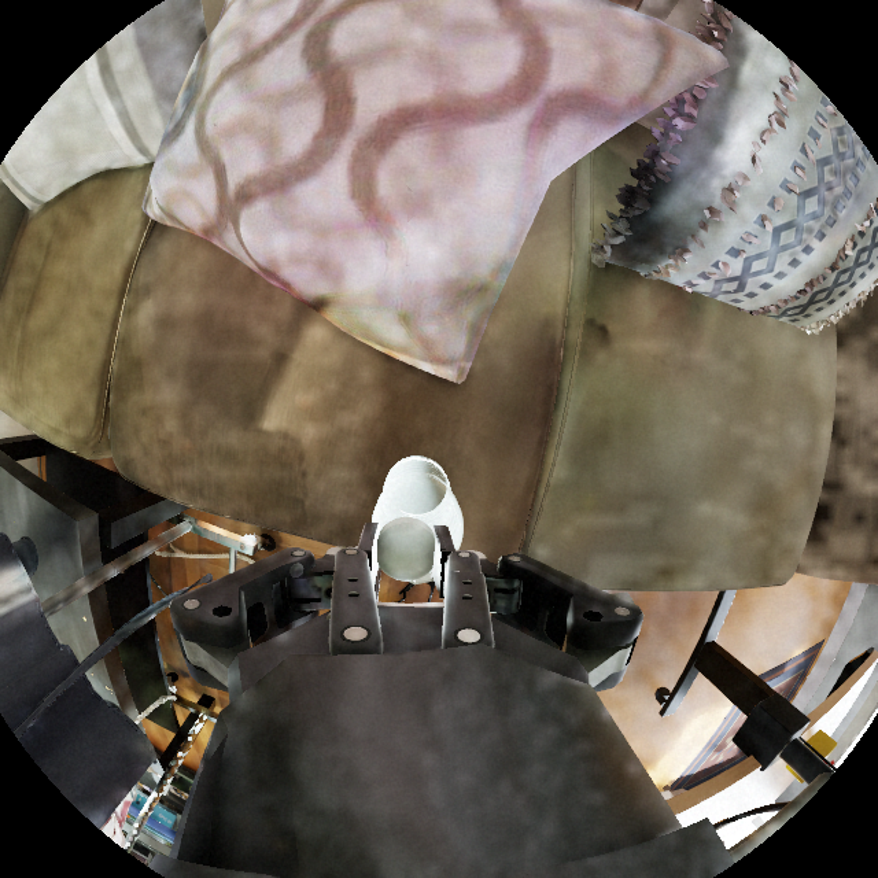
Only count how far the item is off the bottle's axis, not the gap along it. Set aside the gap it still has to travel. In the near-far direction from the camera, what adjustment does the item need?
Move it farther from the camera.
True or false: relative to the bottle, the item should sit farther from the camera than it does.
True
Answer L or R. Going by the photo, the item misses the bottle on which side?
L
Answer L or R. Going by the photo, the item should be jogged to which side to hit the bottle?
R
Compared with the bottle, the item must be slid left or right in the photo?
Right
